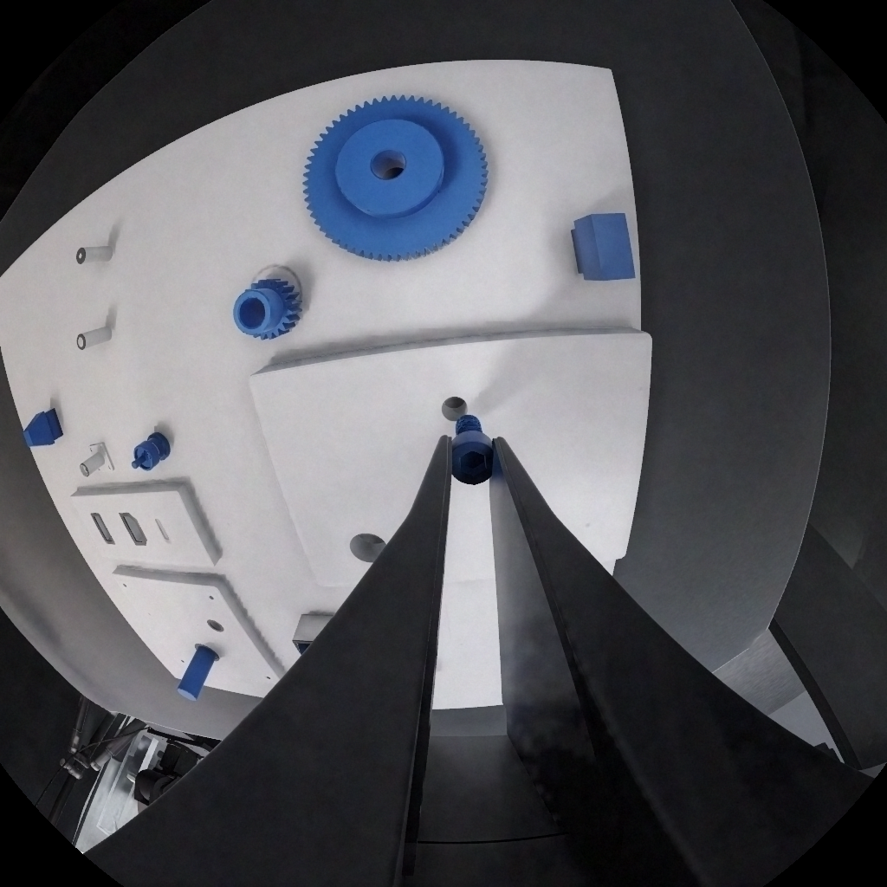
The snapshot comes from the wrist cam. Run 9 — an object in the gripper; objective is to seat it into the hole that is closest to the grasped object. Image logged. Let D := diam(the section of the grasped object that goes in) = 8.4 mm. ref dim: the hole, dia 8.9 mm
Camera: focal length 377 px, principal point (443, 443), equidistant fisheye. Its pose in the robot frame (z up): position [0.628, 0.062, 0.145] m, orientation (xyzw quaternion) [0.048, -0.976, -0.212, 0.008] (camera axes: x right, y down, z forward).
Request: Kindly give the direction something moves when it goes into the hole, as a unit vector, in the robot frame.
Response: [0.00, 0.00, -1.00]

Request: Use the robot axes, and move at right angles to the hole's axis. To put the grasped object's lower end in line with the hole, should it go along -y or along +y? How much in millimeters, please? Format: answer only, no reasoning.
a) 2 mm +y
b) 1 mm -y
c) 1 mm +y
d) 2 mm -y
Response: d

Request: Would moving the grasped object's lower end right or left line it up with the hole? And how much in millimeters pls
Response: Left, 4 mm

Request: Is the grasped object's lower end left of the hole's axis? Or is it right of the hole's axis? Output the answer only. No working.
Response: Right

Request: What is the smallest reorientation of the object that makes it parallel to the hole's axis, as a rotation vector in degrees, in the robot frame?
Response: [-1, -1, 0]

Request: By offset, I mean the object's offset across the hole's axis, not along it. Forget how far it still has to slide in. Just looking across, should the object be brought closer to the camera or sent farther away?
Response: closer

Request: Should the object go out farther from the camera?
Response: No

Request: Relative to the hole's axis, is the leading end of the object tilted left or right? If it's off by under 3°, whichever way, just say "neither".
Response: neither

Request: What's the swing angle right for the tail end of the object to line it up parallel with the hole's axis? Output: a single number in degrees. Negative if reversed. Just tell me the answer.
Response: 1

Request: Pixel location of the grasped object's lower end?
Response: (468, 425)

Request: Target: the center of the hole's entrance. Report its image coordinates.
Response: (454, 409)

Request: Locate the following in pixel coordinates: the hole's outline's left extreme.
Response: (441, 410)

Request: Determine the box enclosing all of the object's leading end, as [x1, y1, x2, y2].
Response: [455, 413, 480, 437]

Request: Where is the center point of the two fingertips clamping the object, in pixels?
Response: (469, 443)

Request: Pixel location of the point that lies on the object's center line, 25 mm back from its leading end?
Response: (471, 458)

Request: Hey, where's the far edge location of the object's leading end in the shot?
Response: (469, 437)

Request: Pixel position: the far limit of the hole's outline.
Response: (456, 421)

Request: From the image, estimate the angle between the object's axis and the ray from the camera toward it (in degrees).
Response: 21°

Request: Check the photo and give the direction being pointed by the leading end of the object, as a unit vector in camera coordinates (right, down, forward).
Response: [0.02, -0.40, 0.92]

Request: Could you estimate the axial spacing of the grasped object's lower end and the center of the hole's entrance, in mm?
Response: 9 mm

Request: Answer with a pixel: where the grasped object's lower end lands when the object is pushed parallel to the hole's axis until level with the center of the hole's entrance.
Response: (466, 416)

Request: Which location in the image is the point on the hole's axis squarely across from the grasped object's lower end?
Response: (455, 418)
